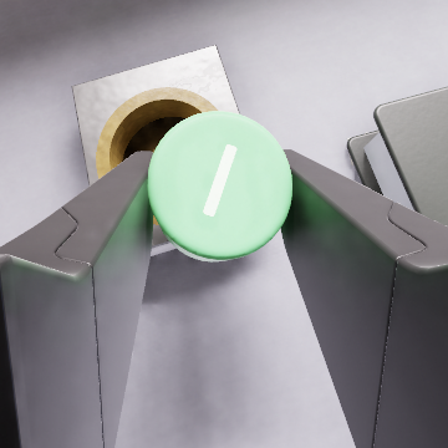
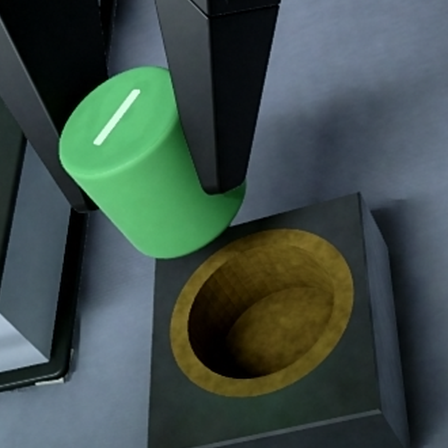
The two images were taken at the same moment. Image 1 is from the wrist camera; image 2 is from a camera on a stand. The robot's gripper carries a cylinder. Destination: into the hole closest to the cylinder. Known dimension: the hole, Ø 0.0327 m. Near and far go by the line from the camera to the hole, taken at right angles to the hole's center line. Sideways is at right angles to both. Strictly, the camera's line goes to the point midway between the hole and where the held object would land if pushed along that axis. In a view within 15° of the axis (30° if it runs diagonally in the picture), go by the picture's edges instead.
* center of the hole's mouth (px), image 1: [164, 151]
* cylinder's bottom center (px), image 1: [211, 199]
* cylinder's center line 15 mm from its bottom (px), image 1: [215, 190]
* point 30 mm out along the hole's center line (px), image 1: [147, 119]
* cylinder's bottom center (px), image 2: [189, 206]
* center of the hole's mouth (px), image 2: [259, 309]
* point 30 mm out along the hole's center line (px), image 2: [200, 225]
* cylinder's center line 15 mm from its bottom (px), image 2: [152, 161]
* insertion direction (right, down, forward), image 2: [0.38, 0.56, 0.74]
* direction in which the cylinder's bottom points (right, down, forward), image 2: [0.46, 0.57, 0.68]
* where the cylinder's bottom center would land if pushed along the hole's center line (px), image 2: [217, 246]
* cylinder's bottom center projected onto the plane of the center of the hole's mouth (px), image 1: [214, 207]
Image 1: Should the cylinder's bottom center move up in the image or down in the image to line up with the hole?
up
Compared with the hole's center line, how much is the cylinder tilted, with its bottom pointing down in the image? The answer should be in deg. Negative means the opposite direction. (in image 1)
-1
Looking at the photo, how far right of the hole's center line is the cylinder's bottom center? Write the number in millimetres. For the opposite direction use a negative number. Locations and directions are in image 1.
14
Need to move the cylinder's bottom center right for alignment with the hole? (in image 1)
no
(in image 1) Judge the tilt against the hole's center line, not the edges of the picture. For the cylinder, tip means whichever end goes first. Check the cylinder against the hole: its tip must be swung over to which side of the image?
Right
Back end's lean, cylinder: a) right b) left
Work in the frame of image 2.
b
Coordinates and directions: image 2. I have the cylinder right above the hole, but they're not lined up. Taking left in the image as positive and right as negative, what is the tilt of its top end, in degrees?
3°
